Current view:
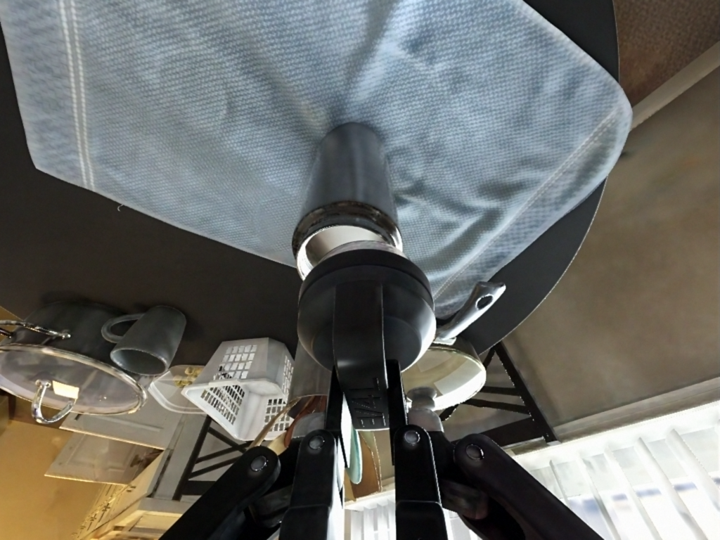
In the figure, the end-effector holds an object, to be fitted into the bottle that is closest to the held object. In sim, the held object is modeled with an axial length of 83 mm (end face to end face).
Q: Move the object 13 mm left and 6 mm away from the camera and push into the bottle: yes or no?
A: No. Swing the object's rear end 4.8° away from the camera, pivoting on its leading end. Then make that move, and push it straight in.
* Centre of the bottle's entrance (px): [346, 266]
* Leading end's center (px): [365, 284]
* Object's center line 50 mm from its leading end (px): [366, 346]
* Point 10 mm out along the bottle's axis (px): [346, 276]
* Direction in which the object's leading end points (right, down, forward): [0.00, -0.60, 0.80]
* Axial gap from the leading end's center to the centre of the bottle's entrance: 24 mm
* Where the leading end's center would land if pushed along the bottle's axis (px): [364, 260]
